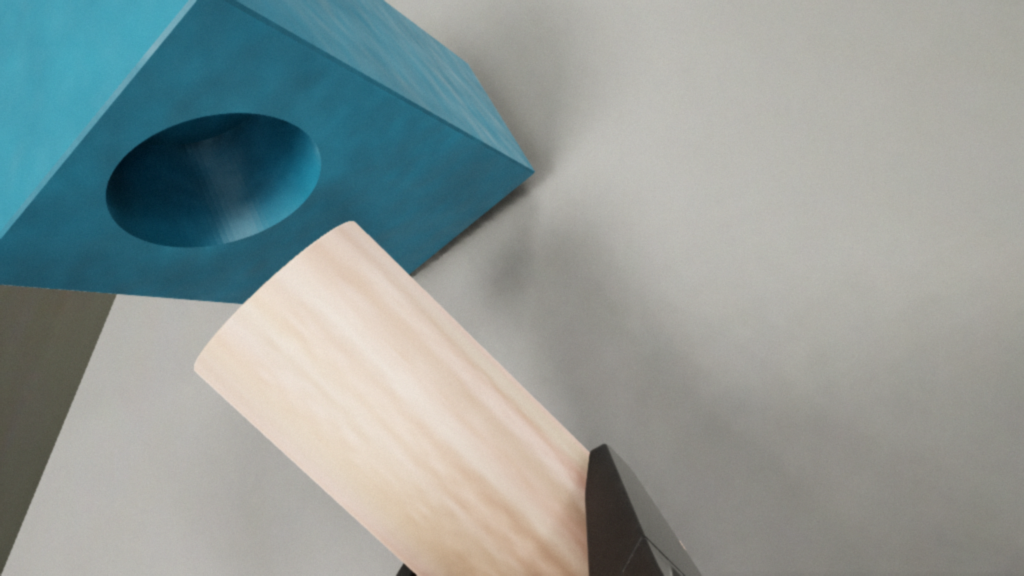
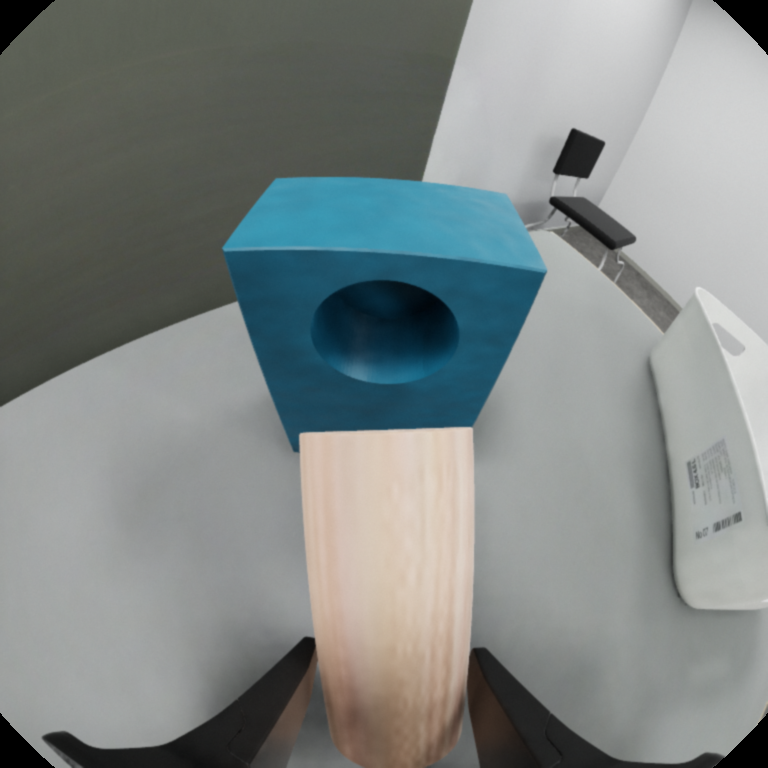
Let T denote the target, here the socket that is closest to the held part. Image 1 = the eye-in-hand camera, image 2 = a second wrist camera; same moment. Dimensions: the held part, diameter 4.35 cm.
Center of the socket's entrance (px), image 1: (222, 186)
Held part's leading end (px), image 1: (278, 293)
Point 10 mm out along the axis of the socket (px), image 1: (236, 222)
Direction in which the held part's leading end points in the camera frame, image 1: [-0.70, -0.70, -0.10]
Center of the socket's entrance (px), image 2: (384, 339)
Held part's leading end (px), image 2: (385, 430)
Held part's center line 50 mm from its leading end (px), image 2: (391, 608)
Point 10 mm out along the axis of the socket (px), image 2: (382, 365)
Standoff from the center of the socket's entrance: 30.0 mm
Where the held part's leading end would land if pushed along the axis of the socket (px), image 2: (390, 343)
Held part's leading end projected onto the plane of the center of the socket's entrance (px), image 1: (232, 182)
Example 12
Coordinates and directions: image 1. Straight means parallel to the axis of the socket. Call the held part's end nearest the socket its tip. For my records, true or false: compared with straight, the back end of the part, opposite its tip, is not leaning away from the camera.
False
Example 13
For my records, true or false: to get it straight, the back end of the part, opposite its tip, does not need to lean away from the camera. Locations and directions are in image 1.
True
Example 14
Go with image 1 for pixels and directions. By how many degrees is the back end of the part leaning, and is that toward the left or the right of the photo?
23°, toward the right.
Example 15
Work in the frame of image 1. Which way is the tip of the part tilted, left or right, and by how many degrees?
Left, 23 degrees
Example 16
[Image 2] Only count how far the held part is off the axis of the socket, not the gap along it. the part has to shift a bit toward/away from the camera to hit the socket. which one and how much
toward, 1.3 mm
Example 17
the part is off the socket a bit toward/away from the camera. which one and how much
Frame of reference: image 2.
away, 1.3 mm
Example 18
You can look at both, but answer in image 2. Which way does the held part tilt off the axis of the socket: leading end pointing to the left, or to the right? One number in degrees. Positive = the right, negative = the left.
-5
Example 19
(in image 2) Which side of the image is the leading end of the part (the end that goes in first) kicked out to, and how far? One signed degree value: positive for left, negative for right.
5°
